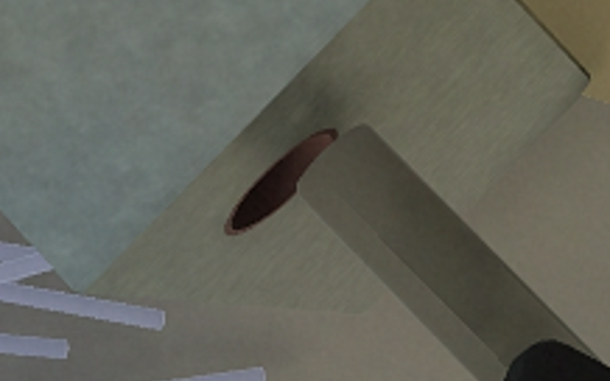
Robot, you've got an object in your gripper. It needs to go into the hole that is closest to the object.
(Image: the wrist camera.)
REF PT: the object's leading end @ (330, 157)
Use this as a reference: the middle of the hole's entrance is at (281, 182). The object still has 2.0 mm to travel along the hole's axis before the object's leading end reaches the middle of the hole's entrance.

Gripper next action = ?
Shift the object 4.2 mm left and 2.7 mm to the far side. Then slide it straight in.
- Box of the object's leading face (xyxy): [293, 121, 367, 193]
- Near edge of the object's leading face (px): (323, 148)
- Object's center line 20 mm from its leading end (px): (507, 337)
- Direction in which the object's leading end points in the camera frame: [-0.70, -0.70, 0.18]
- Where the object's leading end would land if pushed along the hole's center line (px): (314, 140)
